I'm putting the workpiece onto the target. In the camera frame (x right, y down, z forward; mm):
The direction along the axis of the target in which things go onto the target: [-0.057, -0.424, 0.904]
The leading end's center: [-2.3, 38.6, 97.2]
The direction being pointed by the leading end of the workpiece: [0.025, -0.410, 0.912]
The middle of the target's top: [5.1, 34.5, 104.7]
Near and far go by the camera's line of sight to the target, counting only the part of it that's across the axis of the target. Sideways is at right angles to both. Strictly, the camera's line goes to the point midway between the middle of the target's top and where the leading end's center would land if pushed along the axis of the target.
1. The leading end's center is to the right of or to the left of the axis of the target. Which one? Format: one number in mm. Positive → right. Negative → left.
-8
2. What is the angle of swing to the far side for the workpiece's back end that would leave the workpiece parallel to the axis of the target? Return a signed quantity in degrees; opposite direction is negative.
1
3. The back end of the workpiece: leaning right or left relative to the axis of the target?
left
